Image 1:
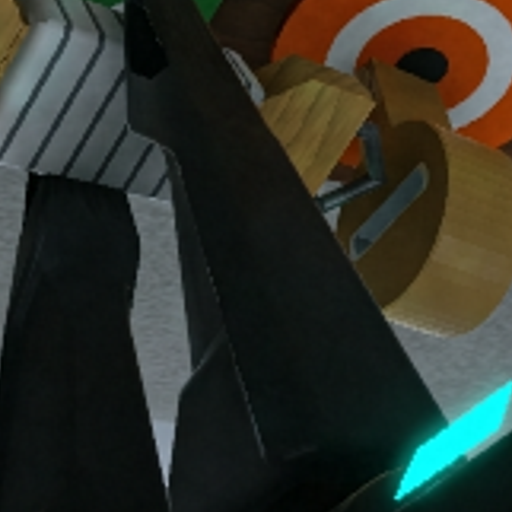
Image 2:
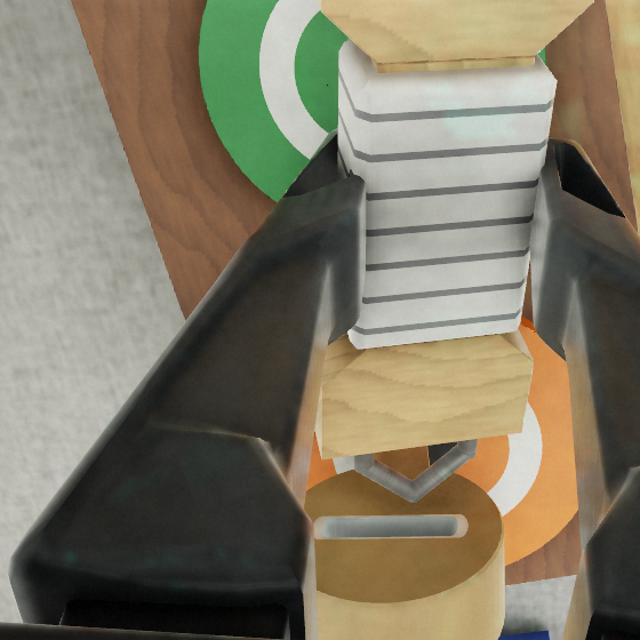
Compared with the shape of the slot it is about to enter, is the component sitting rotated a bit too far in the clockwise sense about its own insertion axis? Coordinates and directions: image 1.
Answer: No
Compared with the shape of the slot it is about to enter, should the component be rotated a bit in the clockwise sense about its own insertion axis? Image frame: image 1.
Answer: Yes
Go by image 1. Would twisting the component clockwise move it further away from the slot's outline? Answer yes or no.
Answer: No
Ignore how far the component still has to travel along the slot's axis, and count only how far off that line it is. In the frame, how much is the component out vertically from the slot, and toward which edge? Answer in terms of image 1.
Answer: 5 mm, toward the top edge
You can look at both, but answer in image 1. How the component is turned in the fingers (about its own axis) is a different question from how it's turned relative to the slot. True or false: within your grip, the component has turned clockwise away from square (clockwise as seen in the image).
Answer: False
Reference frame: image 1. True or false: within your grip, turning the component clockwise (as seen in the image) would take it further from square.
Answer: False
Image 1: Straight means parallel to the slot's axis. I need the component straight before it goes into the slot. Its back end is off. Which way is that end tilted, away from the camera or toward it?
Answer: Toward the camera.
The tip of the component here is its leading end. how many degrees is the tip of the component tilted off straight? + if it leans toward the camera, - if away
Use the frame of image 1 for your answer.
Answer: -13°
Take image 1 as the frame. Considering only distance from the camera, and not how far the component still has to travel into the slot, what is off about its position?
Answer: It is too far from the camera
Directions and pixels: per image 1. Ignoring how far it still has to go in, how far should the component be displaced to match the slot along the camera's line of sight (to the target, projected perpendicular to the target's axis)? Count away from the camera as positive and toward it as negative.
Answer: -1 mm
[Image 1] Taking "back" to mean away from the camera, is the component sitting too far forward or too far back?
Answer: too far back
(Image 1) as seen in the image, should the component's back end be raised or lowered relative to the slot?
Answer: it should be raised.
